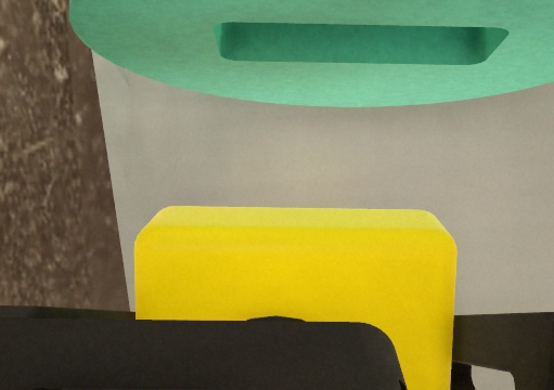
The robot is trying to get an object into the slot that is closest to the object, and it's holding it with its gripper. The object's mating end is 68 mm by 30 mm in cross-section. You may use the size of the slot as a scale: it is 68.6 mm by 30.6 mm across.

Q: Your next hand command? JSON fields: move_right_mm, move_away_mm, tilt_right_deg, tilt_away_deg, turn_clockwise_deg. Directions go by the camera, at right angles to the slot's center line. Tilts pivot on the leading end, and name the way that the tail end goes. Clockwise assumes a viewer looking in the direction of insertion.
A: {"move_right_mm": 14.0, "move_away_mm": 12.5, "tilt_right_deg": 1, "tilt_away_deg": -17, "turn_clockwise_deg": 1}
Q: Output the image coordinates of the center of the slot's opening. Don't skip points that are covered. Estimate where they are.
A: (357, 45)
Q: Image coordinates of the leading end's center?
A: (297, 216)
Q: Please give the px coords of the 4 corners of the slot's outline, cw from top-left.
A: (211, 21), (514, 27), (481, 65), (221, 60)
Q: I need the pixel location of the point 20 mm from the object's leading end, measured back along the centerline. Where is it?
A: (295, 302)
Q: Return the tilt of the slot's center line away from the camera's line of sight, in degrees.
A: 73°
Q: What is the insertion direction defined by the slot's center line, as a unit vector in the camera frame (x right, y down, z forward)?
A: [0.01, -0.99, 0.12]
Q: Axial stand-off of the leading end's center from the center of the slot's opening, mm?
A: 43 mm
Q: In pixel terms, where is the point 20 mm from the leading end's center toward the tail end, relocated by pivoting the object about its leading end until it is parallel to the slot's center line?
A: (296, 307)
